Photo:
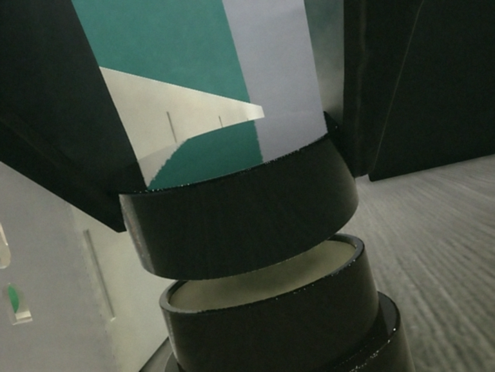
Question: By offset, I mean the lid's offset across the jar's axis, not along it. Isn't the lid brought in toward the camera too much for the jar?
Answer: No
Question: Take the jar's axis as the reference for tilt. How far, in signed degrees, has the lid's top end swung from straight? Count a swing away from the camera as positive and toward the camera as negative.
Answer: -13°
